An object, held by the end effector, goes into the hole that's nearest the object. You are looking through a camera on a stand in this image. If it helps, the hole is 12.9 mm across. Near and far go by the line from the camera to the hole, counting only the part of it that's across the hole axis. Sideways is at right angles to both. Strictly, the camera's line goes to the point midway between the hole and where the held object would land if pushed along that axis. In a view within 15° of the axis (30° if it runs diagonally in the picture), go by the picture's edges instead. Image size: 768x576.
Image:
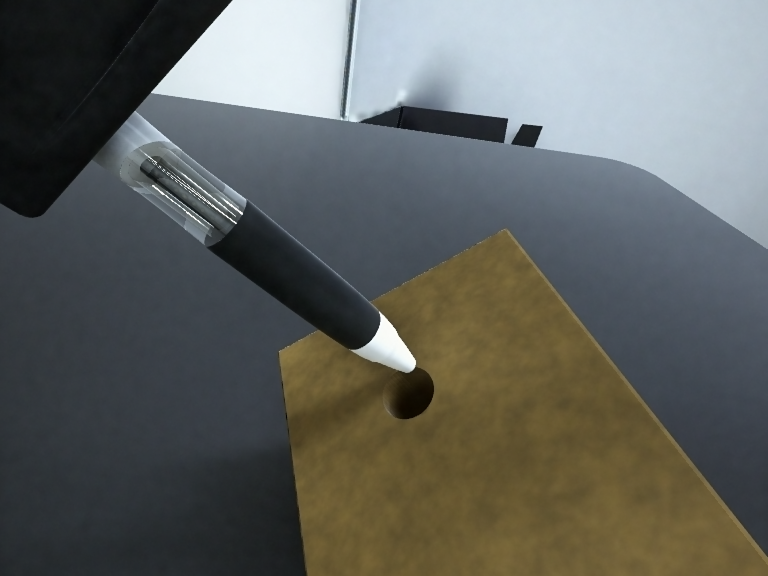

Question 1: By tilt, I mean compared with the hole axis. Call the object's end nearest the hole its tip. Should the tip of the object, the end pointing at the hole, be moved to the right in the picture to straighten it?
No
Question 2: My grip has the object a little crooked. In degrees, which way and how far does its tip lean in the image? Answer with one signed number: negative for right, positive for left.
-8.2°
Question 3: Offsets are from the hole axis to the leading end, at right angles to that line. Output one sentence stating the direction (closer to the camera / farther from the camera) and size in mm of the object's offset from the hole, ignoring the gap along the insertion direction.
The object is 3.6 mm farther from the camera.
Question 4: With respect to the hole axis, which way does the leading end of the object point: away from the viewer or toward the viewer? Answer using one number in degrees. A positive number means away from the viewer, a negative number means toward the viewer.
-9.4
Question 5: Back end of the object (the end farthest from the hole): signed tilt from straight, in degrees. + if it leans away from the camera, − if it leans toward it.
9.4°
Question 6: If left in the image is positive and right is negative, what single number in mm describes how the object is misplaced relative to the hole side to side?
-4.4 mm
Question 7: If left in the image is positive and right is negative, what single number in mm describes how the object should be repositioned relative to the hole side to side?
+4.4 mm
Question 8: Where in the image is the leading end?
x=409, y=365
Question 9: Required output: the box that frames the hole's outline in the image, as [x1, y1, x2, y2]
[382, 366, 433, 419]
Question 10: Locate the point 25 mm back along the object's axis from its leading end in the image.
x=340, y=311
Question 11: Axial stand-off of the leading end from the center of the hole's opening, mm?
2.2 mm
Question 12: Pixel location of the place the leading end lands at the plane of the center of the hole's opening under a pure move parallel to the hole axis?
x=412, y=369
